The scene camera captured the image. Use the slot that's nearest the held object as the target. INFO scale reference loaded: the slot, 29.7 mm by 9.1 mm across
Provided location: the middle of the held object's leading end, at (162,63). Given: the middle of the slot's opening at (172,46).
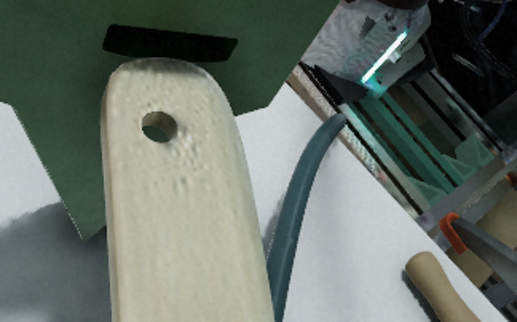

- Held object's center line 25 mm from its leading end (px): (176,165)
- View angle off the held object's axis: 54°
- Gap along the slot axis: 2.0 mm
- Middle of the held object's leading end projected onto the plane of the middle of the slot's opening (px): (161,57)
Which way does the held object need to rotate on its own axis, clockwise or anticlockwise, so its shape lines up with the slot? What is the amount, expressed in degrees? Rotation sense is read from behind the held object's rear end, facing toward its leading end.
1° clockwise
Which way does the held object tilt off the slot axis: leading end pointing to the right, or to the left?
Right
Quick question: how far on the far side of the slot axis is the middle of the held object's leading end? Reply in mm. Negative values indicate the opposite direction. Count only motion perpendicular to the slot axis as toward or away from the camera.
2.7
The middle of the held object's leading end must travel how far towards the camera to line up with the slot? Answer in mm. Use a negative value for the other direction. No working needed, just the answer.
2.7
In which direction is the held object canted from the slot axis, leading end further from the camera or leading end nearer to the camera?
Nearer
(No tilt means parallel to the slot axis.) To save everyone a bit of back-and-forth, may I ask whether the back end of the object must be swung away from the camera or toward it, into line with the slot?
Toward
